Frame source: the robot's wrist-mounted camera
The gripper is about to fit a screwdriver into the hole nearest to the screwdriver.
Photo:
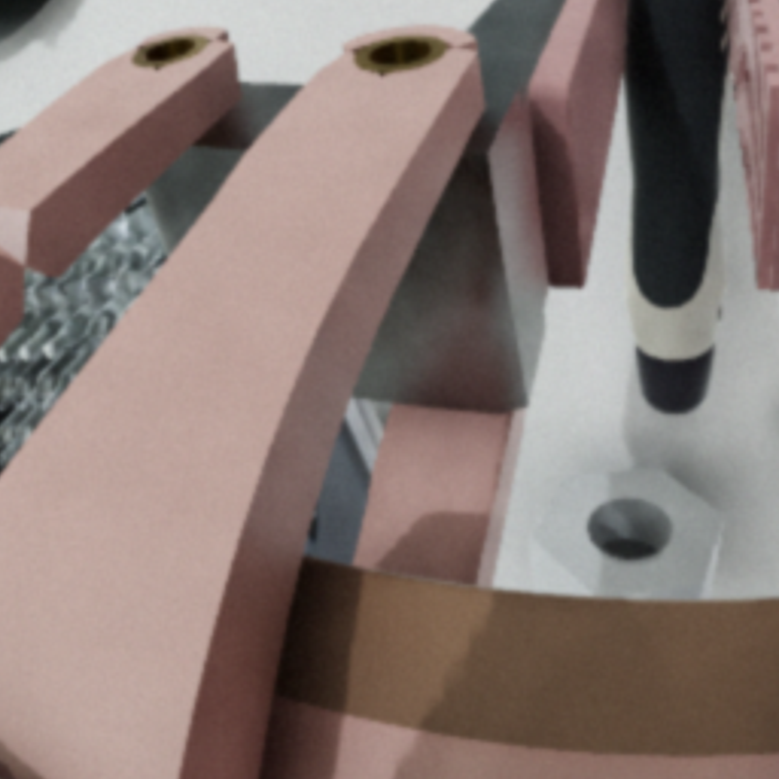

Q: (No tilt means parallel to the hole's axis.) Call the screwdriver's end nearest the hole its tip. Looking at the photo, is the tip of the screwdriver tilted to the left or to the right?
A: To the right.
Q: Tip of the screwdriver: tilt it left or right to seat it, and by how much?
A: Left by 4°
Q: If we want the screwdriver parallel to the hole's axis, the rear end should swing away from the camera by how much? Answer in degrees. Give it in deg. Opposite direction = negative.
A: 1
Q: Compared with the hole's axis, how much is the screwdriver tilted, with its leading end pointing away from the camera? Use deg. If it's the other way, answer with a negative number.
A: 1
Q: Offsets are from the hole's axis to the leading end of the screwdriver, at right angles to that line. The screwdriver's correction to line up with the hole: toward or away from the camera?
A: Toward
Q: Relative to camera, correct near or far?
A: Near
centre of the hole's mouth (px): (629, 527)
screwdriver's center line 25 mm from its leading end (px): (675, 284)
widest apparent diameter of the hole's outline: 85 px
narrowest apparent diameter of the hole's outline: 62 px
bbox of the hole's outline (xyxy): [587, 497, 672, 559]
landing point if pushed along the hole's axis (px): (663, 500)
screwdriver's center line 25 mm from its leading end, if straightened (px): (687, 283)
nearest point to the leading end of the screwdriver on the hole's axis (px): (637, 429)
